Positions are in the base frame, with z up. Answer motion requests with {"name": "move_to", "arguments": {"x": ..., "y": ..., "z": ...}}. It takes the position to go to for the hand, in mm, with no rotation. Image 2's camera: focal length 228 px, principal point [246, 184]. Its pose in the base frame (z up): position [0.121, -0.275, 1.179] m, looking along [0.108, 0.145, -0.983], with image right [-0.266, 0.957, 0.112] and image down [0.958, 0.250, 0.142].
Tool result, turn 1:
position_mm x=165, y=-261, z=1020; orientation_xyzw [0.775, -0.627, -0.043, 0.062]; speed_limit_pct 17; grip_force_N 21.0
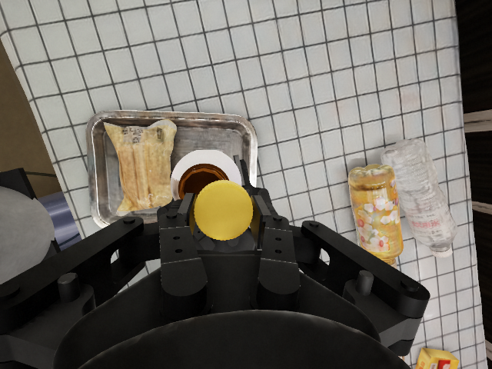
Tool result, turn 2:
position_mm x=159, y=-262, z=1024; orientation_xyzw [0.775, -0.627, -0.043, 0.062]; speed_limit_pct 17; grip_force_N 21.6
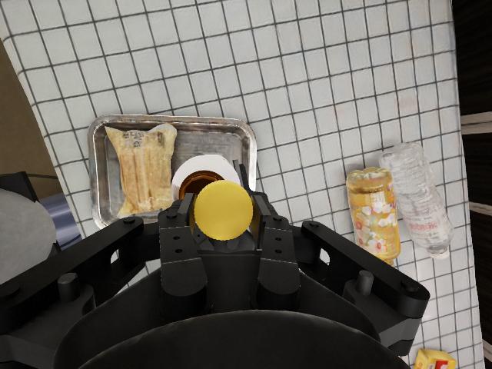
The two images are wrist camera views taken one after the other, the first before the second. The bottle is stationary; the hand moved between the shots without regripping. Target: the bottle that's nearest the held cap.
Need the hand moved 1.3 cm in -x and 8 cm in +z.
{"name": "move_to", "arguments": {"x": 146, "y": -262, "z": 1104}}
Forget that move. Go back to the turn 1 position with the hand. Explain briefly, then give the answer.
Now at x=159, y=-262, z=1024
Move by x=6, y=1, z=-4
x: 159 + 6 = 165
y: -262 + 1 = -261
z: 1024 - 4 = 1020
So: {"name": "move_to", "arguments": {"x": 165, "y": -261, "z": 1020}}
